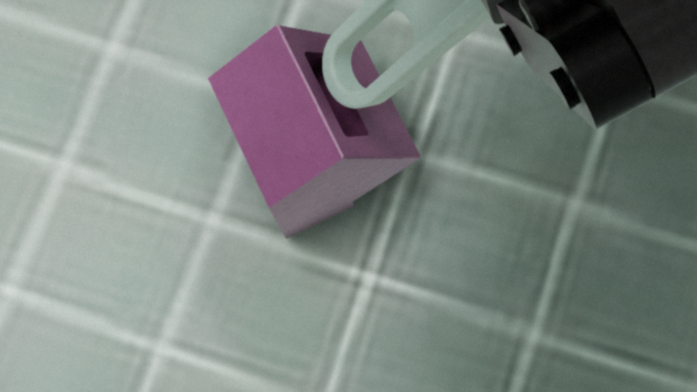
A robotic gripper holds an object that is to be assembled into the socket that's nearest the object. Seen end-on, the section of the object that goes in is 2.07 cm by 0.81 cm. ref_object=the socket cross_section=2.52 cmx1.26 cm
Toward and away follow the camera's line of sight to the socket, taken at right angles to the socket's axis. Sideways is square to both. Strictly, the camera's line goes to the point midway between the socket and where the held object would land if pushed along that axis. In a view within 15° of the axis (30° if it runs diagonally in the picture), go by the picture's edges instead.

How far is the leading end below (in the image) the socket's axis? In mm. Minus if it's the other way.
-1.5

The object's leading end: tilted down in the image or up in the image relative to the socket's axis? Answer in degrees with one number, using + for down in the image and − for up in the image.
5

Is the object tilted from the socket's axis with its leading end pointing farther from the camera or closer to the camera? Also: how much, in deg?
11° farther

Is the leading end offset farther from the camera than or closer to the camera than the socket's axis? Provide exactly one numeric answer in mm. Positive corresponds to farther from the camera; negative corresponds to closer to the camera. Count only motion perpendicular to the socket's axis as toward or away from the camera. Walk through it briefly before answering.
Leading end at (335, 87), socket at (336, 93)
Gap along the axis ≈ 2.4 mm
Pushed straight in, it lands at (328, 92)
Its miss has a component of 5.8 px closer to the camera
Scale that way ≈ 1.7 px/mm
Offset = 5.8 / 1.7 = 3.4 mm
Final answer: -3.4
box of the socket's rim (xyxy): [302, 49, 370, 137]
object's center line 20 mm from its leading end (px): (387, 41)
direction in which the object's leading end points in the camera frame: [-0.62, 0.48, 0.63]
